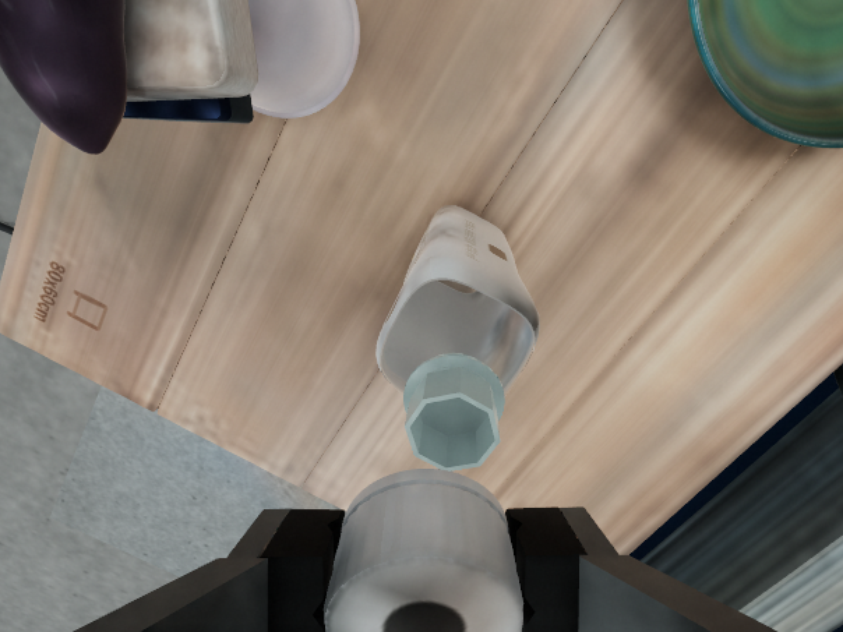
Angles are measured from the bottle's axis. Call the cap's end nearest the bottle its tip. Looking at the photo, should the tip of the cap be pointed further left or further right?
It should be pointed further right.
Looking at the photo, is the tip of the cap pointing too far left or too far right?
It's pointing too far left.
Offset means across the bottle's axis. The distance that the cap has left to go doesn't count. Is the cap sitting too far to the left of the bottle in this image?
Yes
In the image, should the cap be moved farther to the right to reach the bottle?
Yes
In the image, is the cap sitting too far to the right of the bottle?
No
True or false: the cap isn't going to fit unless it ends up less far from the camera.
False
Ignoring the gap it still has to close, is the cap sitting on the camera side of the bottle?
Yes
